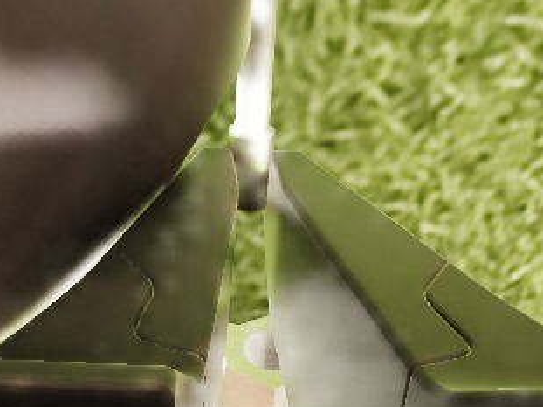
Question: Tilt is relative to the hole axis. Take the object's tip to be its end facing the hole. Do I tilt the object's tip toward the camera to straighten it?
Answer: No.
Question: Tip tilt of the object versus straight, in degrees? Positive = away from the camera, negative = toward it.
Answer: -2.3°
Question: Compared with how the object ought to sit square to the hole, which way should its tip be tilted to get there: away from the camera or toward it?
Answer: Away from the camera
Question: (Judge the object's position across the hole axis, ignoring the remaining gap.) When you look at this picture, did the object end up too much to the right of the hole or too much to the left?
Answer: left
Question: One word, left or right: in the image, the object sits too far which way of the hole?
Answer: left
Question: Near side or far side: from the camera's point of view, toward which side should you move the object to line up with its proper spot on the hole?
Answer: Far side
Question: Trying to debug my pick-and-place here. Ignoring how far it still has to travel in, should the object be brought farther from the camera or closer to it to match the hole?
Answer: Farther
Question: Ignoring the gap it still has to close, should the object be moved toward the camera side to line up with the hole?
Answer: No
